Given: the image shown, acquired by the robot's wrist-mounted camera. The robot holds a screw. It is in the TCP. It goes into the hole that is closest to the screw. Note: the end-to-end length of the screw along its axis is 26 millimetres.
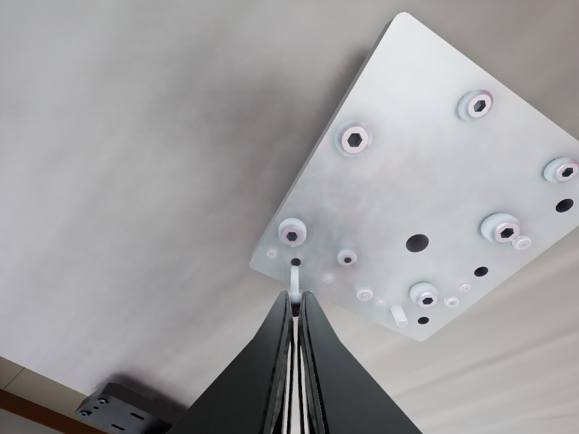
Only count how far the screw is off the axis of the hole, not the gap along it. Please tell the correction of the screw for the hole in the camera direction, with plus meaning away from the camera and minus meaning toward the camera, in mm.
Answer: -2 mm
